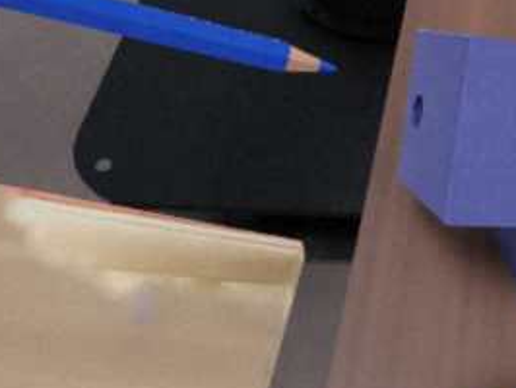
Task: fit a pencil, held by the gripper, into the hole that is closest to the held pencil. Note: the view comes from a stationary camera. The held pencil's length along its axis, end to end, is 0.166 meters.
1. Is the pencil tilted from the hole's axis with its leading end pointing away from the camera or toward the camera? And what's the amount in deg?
6° away
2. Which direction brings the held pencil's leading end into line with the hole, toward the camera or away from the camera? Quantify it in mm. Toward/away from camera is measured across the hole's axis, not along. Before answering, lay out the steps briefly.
Leading end at (335, 69), hole at (417, 110)
Gap along the axis ≈ 18.3 mm
Pushed straight in, it lands at (412, 79)
Its miss has a component of 8.4 px away from the camera
Scale that way ≈ 1.25 px/mm
Offset = 8.4 / 1.25 = 6.7 mm
Answer: 6.7 mm toward
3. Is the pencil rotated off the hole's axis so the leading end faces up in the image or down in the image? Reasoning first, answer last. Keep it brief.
Leading end at (335, 69)
30 mm back along its center line: (191, 34)
If it were straight, that would be at (188, 51)
The difference has a component of 16.4 px up in the image
At about 4.89 px/mm, that's 16.4 / 4.89 = 3.4 mm
Its tail end leans asin(3.4 / 30) = 7° that way, so its leading end points down in the image
Answer: Down
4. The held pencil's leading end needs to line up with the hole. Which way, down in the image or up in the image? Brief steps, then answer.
Leading end at (335, 69), hole at (417, 110)
Gap along the axis ≈ 18.3 mm
Pushed straight in, it lands at (412, 79)
Its miss has a component of 31.0 px up in the image
Scale that way ≈ 4.24 px/mm
Offset = 31.0 / 4.24 = 7.3 mm
Answer: Down
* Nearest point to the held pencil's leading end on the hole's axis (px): (337, 102)
